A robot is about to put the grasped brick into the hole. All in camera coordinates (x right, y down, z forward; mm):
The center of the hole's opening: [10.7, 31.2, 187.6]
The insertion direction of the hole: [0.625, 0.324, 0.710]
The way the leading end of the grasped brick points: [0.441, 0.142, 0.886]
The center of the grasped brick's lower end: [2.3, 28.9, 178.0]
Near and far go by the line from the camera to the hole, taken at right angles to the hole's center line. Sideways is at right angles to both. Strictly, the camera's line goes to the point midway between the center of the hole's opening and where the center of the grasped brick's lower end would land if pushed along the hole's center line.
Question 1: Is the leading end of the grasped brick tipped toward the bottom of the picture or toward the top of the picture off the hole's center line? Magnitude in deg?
up, 8°
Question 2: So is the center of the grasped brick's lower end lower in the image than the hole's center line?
yes
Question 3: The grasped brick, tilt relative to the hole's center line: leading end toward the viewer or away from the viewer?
away
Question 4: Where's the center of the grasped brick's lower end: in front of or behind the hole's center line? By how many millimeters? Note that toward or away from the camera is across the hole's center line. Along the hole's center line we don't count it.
in front, 0.4 mm
